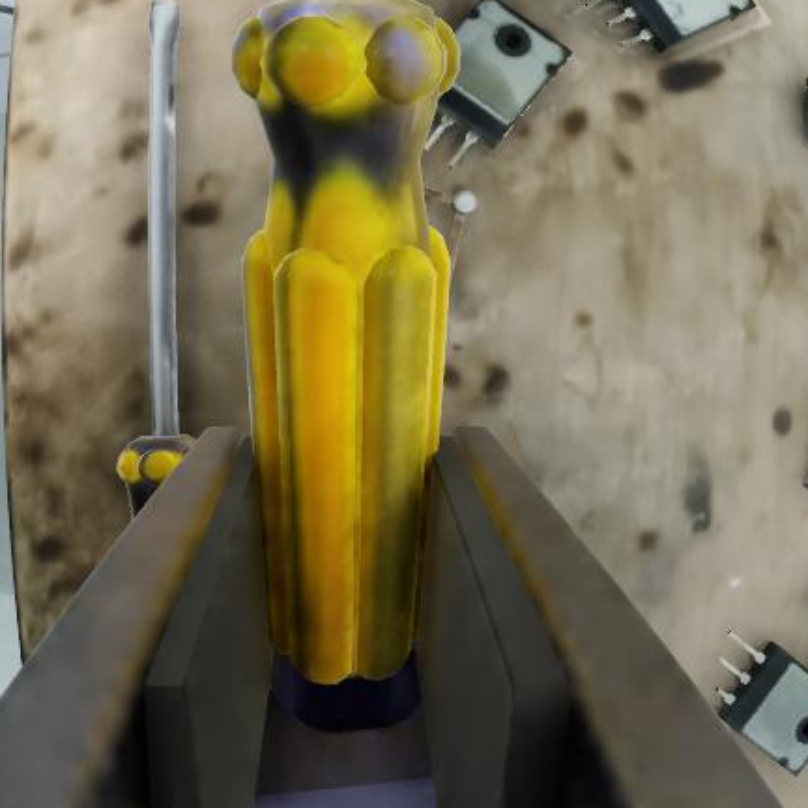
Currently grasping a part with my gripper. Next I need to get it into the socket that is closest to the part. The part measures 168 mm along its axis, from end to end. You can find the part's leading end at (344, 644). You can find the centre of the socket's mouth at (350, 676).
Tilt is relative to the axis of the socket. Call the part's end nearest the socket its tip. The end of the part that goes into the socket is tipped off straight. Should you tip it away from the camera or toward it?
toward
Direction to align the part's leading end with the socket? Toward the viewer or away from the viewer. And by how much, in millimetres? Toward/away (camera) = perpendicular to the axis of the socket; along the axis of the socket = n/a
Toward, 2 mm
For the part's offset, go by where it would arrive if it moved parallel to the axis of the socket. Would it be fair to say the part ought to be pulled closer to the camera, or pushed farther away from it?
pulled
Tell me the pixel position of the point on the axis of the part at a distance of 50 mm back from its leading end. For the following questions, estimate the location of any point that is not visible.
(346, 224)
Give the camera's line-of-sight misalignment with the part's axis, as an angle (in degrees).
47 degrees
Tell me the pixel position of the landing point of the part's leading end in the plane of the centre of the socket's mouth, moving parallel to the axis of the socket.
(344, 667)
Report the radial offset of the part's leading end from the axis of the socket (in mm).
2 mm
